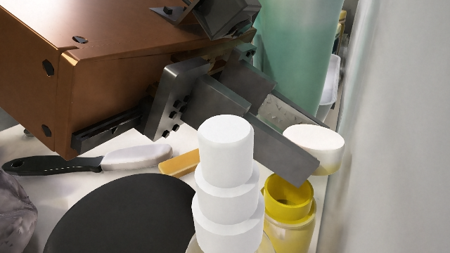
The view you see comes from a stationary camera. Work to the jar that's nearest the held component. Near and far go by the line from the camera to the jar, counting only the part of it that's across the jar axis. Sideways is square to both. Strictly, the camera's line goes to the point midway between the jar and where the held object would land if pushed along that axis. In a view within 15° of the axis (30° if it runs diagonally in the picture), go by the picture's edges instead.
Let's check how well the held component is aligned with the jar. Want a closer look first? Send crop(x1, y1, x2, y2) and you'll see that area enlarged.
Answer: crop(210, 103, 360, 253)
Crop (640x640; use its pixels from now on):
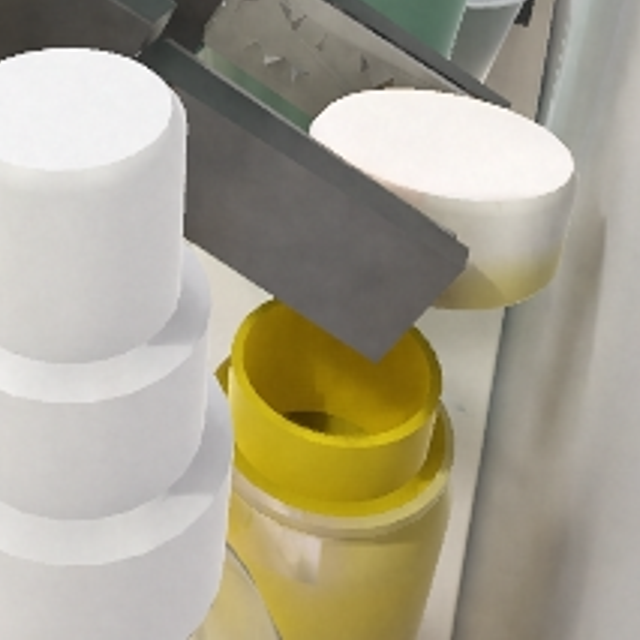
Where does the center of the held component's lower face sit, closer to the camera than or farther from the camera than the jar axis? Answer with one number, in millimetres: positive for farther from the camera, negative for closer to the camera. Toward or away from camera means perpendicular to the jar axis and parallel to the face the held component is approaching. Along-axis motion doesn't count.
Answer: +11
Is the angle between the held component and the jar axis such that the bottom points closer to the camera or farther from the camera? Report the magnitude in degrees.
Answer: Closer, 10°
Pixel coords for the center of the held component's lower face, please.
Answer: (422, 238)
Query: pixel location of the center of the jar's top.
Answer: (335, 362)
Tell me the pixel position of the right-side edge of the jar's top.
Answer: (443, 387)
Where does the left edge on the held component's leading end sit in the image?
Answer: (295, 212)
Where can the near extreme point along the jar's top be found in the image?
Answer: (318, 442)
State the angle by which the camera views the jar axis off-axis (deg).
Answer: 44°
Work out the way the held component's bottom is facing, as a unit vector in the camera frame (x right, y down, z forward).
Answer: [-0.04, 0.91, 0.42]
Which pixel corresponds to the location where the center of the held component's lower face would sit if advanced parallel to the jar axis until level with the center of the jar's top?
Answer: (406, 314)
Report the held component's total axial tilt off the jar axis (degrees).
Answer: 10°
